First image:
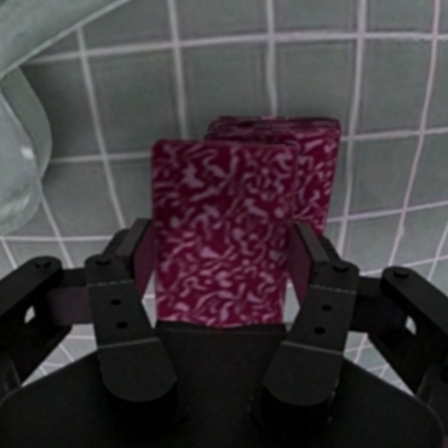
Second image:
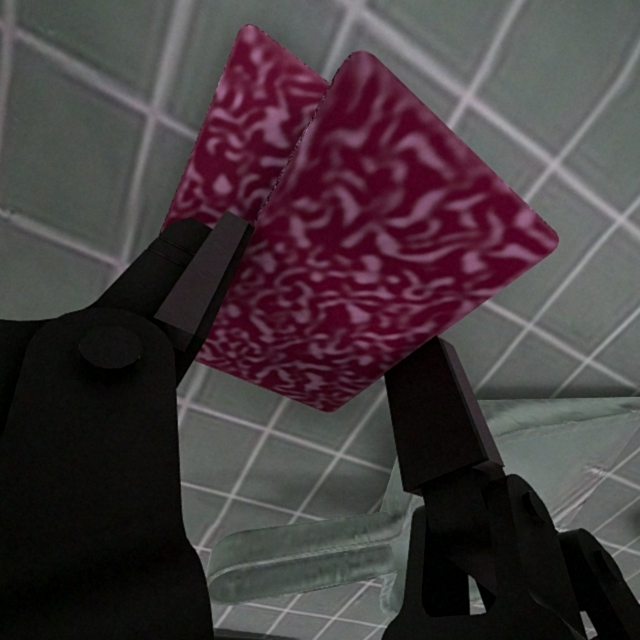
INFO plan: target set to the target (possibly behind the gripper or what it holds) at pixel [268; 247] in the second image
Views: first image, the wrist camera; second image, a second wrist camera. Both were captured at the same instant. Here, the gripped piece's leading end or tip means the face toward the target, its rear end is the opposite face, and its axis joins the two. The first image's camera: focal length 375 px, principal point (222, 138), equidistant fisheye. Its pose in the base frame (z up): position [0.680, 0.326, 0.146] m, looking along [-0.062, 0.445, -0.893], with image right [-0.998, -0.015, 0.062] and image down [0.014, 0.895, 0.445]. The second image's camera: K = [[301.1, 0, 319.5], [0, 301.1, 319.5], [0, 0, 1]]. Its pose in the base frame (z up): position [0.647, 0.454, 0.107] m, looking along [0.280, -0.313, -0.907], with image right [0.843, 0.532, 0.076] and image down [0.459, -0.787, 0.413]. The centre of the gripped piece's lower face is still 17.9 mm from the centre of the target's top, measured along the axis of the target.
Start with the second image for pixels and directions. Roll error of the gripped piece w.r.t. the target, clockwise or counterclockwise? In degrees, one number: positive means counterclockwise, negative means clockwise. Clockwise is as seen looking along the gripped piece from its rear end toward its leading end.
-1
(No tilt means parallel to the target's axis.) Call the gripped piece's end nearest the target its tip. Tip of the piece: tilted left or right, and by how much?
Right by 6°
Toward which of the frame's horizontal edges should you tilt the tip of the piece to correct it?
Toward the bottom edge
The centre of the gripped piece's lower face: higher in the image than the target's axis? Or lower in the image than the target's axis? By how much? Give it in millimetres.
12.2 mm lower
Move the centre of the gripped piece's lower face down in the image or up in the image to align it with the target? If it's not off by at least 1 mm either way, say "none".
Up
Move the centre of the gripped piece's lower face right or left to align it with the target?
Left
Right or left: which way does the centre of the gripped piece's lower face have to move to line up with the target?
Left
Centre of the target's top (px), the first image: (268, 218)
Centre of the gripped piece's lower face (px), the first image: (222, 246)
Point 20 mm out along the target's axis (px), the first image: (276, 248)
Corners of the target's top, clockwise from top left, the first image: (205, 132), (343, 130), (312, 278), (207, 285)
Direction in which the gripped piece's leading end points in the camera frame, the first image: [0.01, -0.14, 0.99]
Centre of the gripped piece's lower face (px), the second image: (335, 305)
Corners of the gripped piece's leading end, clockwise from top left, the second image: (354, 37), (560, 237), (327, 410), (182, 351)
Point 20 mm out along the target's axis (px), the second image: (261, 263)
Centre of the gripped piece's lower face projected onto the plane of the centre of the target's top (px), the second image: (328, 284)
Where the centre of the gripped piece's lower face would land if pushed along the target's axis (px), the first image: (220, 219)
